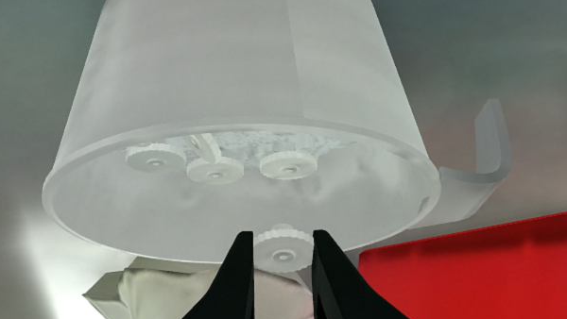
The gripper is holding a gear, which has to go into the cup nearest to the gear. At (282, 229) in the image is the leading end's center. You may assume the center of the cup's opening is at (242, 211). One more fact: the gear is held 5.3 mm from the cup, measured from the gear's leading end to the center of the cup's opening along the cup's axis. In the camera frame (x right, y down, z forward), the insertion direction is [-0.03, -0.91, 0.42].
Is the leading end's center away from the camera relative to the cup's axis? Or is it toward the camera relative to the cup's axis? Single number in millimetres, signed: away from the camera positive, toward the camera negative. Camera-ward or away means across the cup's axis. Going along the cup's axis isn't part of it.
-1.0
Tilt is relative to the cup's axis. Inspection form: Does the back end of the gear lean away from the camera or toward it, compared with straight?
The back end leans 15.1° toward the camera.
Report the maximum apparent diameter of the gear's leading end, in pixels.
22 px
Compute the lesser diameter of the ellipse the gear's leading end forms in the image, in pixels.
12 px
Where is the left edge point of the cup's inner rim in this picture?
(59, 217)
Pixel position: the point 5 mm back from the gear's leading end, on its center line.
(282, 247)
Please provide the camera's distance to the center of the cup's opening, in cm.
18.0 cm
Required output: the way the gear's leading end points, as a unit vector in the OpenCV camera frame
[-0.01, -0.77, 0.64]
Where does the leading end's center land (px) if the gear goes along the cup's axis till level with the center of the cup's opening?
(281, 208)
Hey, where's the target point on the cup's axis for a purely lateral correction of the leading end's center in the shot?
(243, 232)
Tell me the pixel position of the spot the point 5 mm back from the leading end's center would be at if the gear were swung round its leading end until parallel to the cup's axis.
(283, 250)
